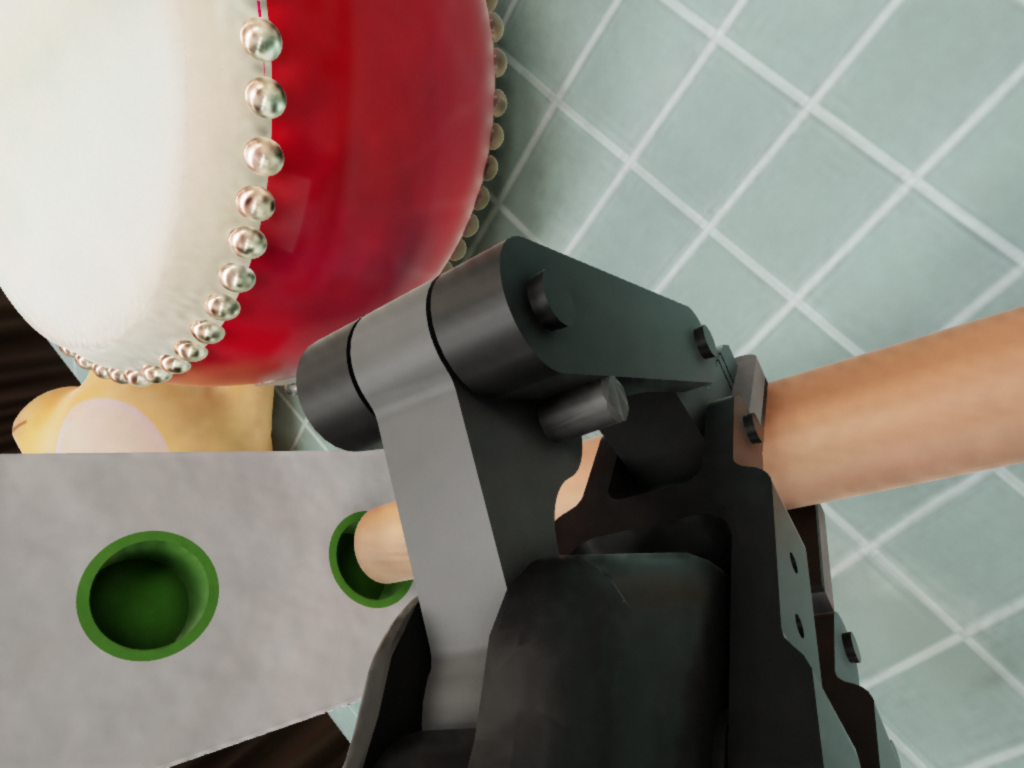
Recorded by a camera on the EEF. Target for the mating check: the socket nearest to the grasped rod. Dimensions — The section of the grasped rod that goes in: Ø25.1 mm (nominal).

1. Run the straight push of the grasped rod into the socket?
No. Swing the grasped rod's tail end 12° toward the top of the picture and 5° toward the viewer, pivoting on its leading end. Shift the grasped rod 2.5 mm toward the bottom of the picture and 1.0 mm toward the viewer. Then slide it straight in.
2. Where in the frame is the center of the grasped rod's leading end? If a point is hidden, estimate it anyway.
x=379, y=545
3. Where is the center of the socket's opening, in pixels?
x=374, y=557
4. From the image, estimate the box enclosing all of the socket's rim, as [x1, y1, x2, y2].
[336, 518, 408, 599]
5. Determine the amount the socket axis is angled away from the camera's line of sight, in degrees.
36°
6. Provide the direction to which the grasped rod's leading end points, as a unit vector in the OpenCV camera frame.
[-0.80, 0.31, 0.51]
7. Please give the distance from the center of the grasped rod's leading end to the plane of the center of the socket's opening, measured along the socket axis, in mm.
4.1 mm
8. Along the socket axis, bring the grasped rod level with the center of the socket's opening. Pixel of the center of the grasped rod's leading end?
x=372, y=549
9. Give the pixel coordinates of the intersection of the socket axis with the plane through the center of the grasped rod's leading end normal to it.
x=380, y=553
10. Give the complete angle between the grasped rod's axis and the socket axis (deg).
13°
